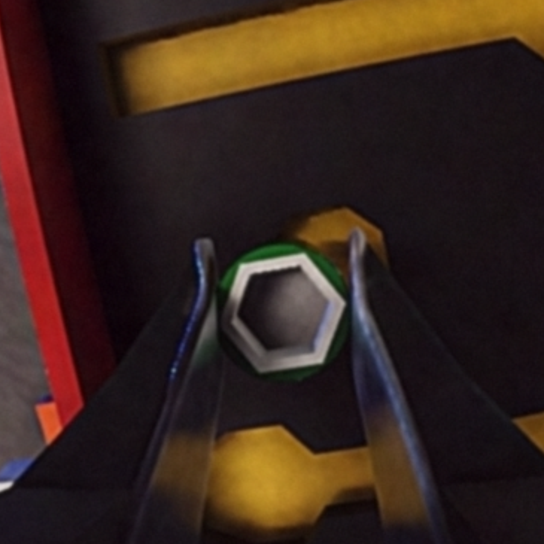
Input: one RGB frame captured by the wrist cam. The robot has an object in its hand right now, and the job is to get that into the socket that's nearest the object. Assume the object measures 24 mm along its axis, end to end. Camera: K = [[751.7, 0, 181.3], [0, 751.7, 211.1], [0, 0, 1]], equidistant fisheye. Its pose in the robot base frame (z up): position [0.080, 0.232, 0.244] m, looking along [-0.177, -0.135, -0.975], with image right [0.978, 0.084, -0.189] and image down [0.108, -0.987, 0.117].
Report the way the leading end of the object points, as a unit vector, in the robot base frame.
[-0.02, -0.11, -0.99]
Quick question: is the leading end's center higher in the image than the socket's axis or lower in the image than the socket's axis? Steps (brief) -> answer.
Leading end at x=285, y=296, socket at x=327, y=267
Gap along the axis ≈ 11.3 mm
Pushed straight in, it lands at x=288, y=283
Its miss has a component of 17.0 px toward the bottom of the picture
Scale that way ≈ 4.87 px/mm
Offset = 17.0 / 4.87 = 3.5 mm
=> Lower
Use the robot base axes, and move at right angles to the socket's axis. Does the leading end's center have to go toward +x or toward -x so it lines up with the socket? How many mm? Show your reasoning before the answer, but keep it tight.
Move to the right ≈ 7.6 mm, along [1.00, 0.09, 0.00]
Move toward the bottom of the picture ≈ -3.5 mm, along [0.09, -1.00, 0.00]
x: 7.6 × 1.0 + -3.5 × 0.09 = 7.3 mm
=> +x, 7.3 mm
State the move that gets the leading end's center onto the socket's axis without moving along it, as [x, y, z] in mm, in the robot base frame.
[7.3, 4.1, 0.0]
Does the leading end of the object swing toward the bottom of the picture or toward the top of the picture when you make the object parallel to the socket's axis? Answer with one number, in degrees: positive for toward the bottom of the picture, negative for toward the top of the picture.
-6
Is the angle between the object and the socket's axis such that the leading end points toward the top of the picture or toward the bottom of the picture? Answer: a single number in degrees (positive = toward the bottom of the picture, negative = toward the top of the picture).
6
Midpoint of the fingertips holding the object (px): x=282, y=267
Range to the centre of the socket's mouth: 15.1 cm
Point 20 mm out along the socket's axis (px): x=327, y=289
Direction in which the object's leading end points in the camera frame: [0.16, -0.01, 0.99]
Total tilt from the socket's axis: 7 deg
